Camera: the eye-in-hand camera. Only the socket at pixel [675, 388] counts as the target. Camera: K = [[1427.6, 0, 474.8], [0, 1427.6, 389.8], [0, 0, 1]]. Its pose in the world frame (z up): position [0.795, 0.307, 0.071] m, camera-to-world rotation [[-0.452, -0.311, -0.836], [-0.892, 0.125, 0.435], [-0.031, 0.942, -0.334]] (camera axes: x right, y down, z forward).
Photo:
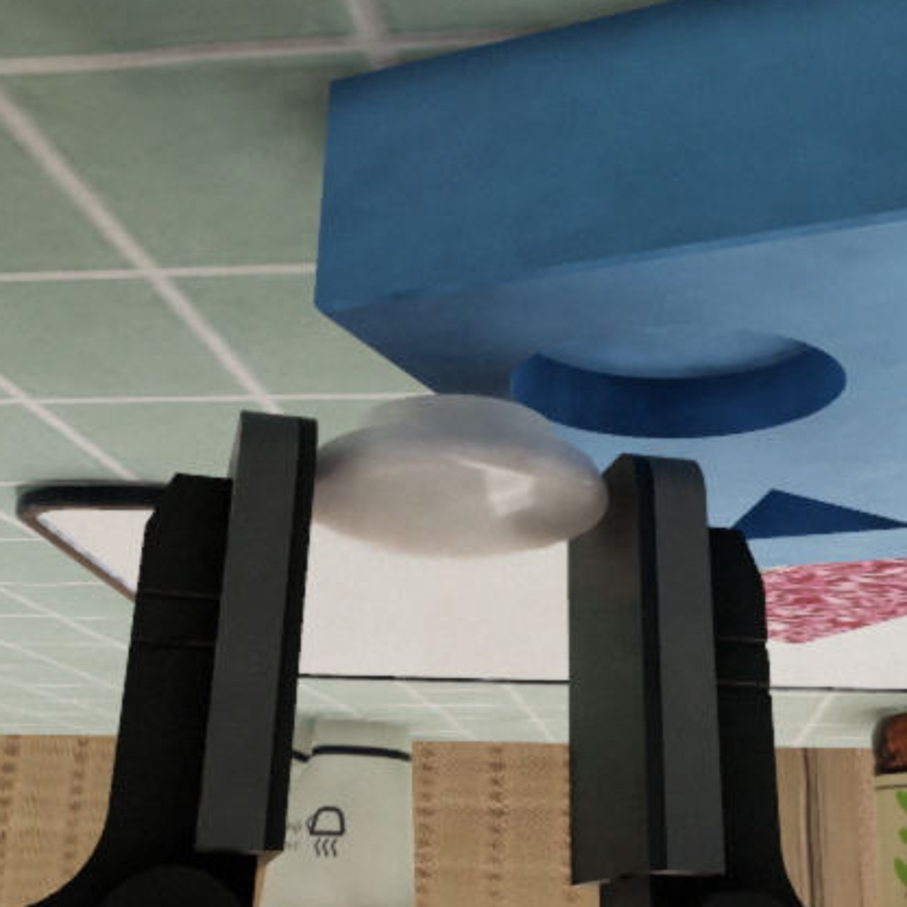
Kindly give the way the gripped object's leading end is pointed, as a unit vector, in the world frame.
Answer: [-0.04, 0.03, -1.00]
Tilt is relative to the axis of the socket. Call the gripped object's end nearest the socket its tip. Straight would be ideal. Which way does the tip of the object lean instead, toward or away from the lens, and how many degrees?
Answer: Away from the lens, 3°
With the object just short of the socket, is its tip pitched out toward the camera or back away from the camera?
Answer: Back away from the camera
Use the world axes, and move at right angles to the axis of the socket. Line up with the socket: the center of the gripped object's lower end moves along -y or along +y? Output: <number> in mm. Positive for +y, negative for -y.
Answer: -19.0
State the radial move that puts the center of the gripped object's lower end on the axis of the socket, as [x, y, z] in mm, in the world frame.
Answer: [-10.4, -19.0, 0.0]
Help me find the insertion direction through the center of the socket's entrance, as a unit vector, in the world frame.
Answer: [0.00, 0.00, -1.00]
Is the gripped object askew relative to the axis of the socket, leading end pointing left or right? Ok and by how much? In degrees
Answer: Left, 1 deg
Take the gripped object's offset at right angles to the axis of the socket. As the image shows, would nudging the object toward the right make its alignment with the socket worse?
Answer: No
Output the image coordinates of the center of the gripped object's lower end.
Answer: [454, 431]
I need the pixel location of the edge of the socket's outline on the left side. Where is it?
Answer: [509, 386]
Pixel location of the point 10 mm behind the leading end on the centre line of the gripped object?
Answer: [451, 529]
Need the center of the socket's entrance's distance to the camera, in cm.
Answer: 14.3 cm
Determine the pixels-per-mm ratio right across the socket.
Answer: 10.2
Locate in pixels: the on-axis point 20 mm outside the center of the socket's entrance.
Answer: [678, 587]
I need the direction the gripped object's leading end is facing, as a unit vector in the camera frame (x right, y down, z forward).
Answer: [0.02, -0.92, 0.38]
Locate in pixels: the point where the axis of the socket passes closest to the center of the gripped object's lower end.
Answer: [676, 439]
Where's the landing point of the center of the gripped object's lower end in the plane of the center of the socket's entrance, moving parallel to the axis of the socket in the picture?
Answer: [456, 379]
